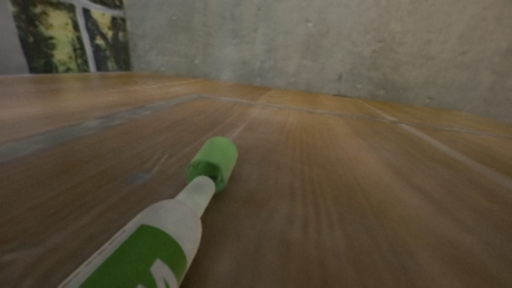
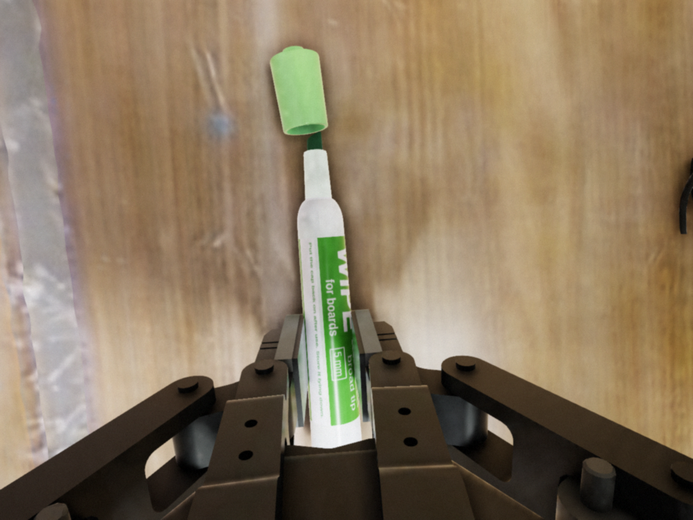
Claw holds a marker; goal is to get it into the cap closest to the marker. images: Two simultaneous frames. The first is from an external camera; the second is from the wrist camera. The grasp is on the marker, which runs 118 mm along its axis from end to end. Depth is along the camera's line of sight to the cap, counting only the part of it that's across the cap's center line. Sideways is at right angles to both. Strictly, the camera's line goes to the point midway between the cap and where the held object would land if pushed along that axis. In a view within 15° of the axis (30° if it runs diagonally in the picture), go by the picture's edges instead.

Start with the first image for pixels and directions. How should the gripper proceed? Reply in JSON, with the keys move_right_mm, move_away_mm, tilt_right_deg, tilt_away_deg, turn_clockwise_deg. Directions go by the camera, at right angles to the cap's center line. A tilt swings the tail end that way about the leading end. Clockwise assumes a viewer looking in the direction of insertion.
{"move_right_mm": -2.4, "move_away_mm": 3.0, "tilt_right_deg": 5, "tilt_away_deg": -1, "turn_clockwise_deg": 0}
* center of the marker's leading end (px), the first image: (213, 176)
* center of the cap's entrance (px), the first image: (205, 177)
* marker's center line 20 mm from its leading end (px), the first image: (189, 209)
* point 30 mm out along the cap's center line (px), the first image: (170, 237)
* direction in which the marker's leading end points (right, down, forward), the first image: [0.16, -0.31, 0.94]
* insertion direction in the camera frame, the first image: [0.07, -0.34, 0.94]
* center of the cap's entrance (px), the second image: (305, 129)
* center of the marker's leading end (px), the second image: (316, 131)
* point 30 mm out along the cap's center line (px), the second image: (320, 215)
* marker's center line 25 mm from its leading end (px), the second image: (321, 204)
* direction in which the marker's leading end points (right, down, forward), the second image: [-0.07, -1.00, -0.06]
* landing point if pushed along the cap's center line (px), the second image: (315, 126)
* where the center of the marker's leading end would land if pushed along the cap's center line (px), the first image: (214, 174)
